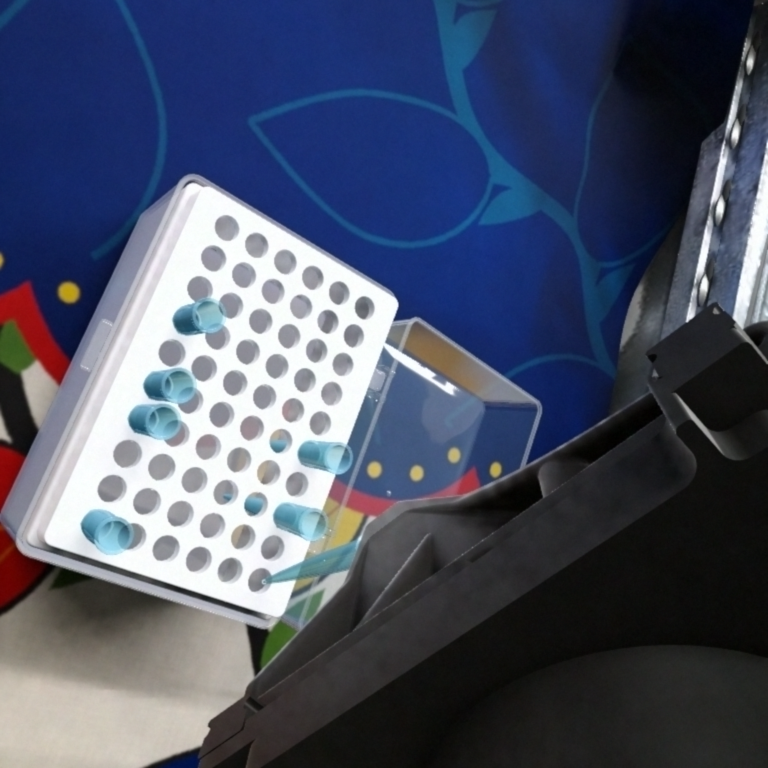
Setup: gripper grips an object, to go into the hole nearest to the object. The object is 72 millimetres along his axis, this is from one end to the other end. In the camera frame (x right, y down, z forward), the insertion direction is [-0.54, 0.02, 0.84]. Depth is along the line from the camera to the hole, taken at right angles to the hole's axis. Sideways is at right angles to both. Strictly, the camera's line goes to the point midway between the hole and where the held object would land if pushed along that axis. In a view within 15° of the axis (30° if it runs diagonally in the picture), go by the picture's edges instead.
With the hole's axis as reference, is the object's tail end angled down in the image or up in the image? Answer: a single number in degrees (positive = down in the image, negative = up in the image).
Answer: -20.1
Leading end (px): (264, 581)
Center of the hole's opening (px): (260, 581)
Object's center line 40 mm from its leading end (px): (341, 558)
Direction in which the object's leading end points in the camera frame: [-0.62, 0.33, 0.71]
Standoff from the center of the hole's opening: 2.9 mm
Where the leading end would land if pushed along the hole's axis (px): (260, 580)
